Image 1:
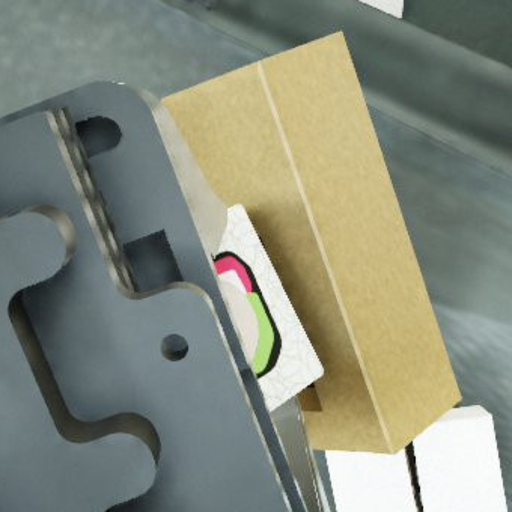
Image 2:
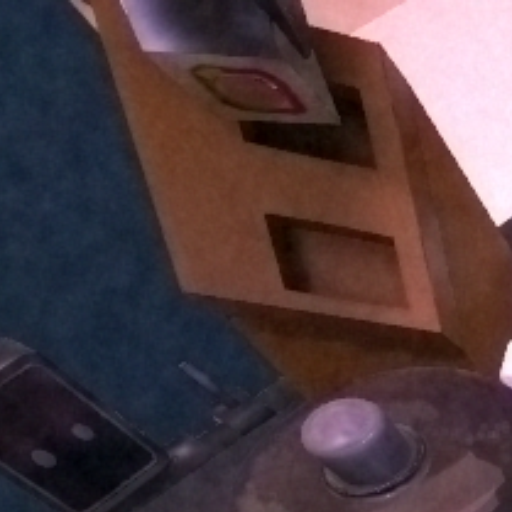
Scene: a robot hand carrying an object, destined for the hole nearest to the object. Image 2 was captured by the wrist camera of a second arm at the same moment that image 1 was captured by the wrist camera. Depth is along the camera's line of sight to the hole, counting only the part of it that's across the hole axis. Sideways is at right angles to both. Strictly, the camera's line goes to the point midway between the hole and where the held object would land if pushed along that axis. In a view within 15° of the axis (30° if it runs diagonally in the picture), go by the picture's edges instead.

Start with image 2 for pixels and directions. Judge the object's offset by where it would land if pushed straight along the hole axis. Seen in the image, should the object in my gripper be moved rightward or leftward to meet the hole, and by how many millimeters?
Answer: Rightward, 6.8 mm
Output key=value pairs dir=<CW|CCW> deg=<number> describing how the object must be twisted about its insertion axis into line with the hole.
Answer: dir=CW deg=10
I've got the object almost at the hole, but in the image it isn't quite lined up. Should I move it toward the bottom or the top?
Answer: bottom
